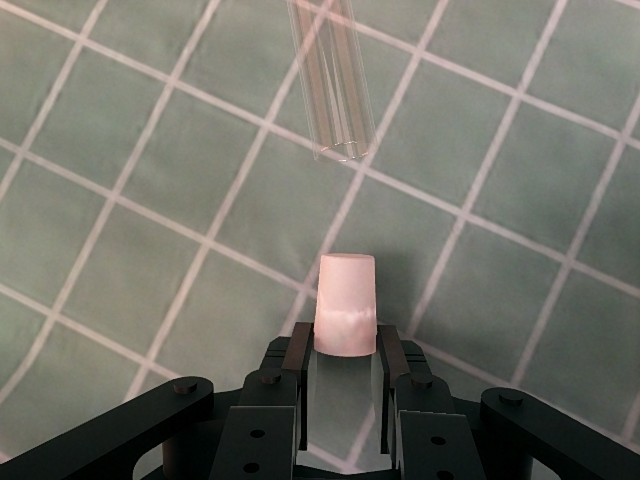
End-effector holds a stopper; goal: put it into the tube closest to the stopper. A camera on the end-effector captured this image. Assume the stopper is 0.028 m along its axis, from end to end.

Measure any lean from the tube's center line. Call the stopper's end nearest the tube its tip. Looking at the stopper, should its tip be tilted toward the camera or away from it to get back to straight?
away
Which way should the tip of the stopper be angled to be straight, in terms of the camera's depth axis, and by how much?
Away from the camera, 7°
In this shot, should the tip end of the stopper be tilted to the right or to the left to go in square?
It should be tilted to the left.
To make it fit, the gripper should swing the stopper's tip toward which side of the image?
Left
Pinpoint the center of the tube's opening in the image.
(346, 153)
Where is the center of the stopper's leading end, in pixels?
(347, 255)
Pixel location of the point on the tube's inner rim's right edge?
(375, 147)
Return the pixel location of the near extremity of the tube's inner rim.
(345, 145)
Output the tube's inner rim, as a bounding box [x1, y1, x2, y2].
[317, 143, 375, 162]
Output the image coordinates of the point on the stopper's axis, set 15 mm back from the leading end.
(346, 305)
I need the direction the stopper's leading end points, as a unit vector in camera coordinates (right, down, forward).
[0.03, -1.00, -0.04]
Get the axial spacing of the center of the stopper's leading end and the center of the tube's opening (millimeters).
30.6
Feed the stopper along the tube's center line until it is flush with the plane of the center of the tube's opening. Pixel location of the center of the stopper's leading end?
(330, 156)
